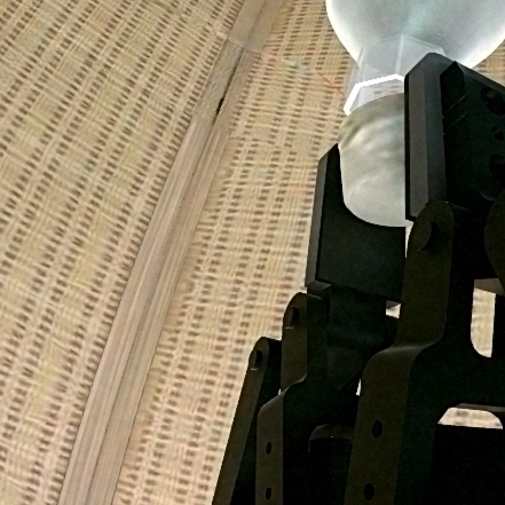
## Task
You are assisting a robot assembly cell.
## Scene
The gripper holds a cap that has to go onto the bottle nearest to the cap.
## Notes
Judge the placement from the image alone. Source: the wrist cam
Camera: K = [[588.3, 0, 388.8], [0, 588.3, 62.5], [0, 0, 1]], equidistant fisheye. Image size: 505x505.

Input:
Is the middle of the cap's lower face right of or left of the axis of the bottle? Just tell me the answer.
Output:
right
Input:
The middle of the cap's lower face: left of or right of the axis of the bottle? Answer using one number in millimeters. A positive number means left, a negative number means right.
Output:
-3
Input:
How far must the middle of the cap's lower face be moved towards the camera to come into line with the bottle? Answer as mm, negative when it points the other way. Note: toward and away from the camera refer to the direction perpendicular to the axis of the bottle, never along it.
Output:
1
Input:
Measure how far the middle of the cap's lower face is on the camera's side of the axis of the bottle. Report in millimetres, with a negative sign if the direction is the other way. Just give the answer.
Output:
-1
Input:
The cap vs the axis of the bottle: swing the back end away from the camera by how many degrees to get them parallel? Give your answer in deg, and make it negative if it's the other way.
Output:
-4
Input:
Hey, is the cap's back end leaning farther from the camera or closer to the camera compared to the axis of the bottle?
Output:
farther
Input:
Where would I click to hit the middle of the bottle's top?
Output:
(398, 113)
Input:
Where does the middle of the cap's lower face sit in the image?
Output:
(406, 133)
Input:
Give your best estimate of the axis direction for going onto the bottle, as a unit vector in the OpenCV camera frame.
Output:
[0.12, -0.71, 0.70]
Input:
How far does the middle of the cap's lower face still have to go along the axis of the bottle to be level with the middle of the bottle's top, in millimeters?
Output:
5 mm
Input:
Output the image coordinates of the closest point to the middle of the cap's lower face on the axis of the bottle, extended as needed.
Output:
(395, 129)
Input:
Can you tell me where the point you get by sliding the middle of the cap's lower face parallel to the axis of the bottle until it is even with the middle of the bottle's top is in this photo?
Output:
(408, 116)
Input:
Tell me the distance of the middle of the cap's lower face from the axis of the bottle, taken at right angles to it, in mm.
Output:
3
